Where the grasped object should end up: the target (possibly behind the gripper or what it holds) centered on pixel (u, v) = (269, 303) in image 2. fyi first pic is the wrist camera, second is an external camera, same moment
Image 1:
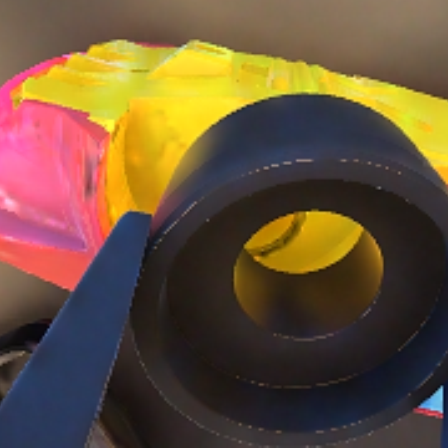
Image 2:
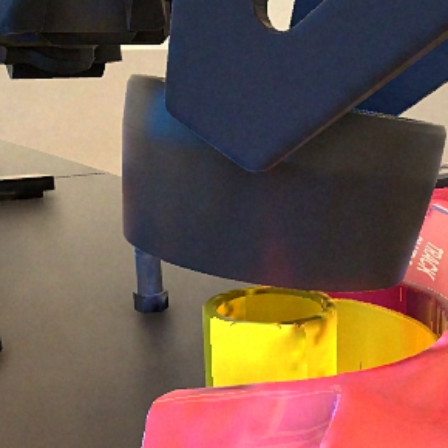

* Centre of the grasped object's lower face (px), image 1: (301, 216)
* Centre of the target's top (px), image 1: (250, 207)
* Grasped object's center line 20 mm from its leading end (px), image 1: (312, 300)
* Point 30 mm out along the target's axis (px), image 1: (241, 300)
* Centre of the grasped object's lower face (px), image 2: (264, 251)
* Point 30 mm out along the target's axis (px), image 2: (265, 91)
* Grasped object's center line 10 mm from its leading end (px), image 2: (275, 187)
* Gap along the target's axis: 5.9 mm
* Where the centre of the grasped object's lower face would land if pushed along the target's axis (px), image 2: (265, 287)
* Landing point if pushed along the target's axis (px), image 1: (299, 202)
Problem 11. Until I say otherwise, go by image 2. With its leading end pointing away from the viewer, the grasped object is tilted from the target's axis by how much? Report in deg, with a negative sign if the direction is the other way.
-2
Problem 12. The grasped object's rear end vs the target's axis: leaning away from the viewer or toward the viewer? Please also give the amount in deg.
Away, 2°
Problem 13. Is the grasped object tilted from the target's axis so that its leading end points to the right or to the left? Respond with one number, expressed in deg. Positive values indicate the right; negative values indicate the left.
-10
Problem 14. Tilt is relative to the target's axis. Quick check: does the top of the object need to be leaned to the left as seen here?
Yes.
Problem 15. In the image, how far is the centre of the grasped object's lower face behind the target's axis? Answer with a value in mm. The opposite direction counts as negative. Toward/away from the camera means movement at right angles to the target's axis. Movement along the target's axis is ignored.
8.6
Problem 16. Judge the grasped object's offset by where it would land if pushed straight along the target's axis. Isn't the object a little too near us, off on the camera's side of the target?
No
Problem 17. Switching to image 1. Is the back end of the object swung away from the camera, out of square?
Yes
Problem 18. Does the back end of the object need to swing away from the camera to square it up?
No
